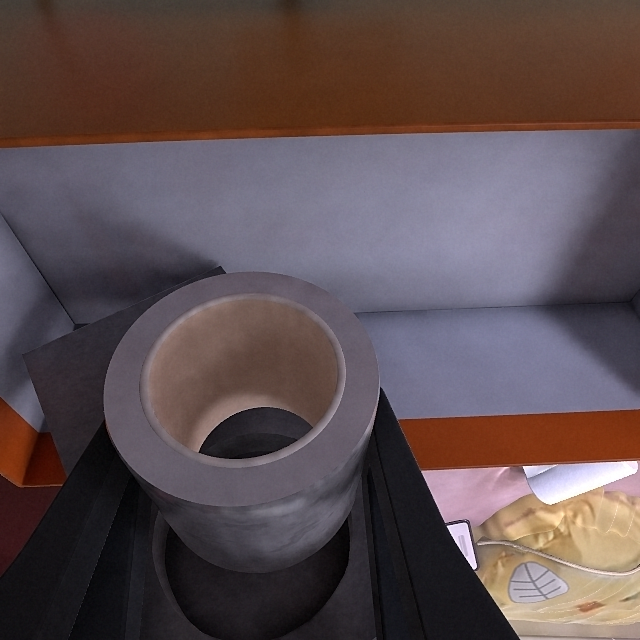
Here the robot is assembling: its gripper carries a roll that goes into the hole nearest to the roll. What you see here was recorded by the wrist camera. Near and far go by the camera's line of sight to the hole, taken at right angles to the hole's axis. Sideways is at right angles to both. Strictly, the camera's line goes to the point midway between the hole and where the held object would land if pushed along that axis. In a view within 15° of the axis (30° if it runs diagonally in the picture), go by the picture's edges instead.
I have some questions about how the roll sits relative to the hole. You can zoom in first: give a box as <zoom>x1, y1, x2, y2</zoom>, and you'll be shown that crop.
<zoom>40, 250, 430, 640</zoom>
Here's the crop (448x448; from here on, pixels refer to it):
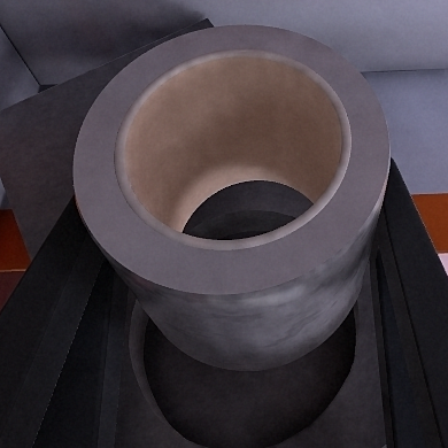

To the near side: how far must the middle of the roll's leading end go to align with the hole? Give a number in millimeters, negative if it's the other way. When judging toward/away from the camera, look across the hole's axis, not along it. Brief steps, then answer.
Leading end at [254, 249], hole at [245, 315]
Gap along the axis ≈ 21.0 mm
Pushed straight in, it lands at [262, 282]
Its miss has a component of 25.2 px to the far side
Scale that way ≈ 4.36 px/mm
Offset = 25.2 / 4.36 = 5.8 mm
So: 5.8
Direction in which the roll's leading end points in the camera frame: [-0.02, 0.62, 0.78]
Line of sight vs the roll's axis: 22°
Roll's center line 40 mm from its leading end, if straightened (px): [231, 148]
